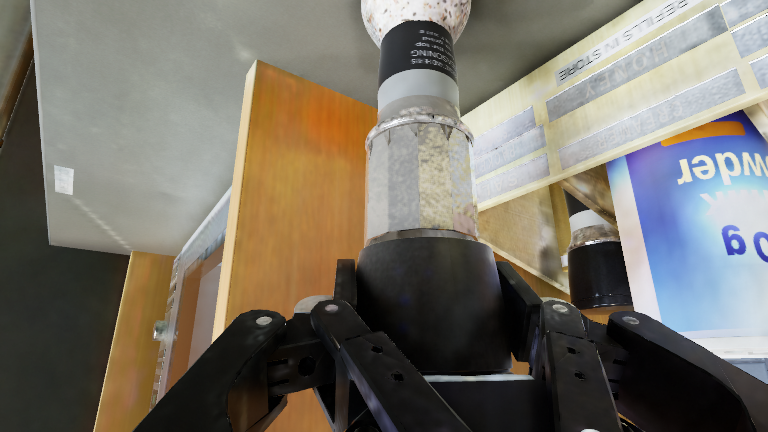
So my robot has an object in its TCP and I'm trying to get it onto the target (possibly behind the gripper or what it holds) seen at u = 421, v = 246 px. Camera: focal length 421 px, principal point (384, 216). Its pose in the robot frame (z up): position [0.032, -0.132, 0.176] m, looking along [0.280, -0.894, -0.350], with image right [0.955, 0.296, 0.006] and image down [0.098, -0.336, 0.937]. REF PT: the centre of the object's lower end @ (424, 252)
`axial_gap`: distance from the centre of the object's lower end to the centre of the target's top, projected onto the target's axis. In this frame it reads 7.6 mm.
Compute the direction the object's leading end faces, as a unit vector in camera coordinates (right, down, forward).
[-0.01, -0.96, 0.29]
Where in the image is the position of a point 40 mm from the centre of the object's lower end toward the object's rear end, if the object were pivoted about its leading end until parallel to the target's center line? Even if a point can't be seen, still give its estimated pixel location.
(429, 361)
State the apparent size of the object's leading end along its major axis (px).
133 px
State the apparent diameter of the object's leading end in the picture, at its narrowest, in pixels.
28 px
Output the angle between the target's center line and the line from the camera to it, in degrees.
74°
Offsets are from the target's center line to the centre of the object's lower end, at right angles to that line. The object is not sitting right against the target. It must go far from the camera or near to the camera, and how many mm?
Far from the camera, by 18.3 mm.
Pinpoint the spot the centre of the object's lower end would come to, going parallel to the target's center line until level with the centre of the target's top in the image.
(424, 233)
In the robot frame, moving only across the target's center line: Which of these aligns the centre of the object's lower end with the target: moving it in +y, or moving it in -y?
-y
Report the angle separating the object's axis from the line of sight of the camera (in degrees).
78°
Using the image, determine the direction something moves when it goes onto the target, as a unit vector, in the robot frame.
[0.00, 0.00, -1.00]
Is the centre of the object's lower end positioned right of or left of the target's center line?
right
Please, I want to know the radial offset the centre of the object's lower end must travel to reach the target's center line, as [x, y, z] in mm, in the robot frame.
[6.0, -17.3, 0.0]
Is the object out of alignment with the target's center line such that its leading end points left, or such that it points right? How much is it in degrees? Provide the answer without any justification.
0°
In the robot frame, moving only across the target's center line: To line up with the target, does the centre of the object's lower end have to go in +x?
yes
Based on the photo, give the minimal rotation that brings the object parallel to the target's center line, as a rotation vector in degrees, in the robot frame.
[-3, -1, 0]
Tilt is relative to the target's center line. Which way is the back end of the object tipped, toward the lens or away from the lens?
Away from the lens
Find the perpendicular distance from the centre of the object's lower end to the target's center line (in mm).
18.3 mm
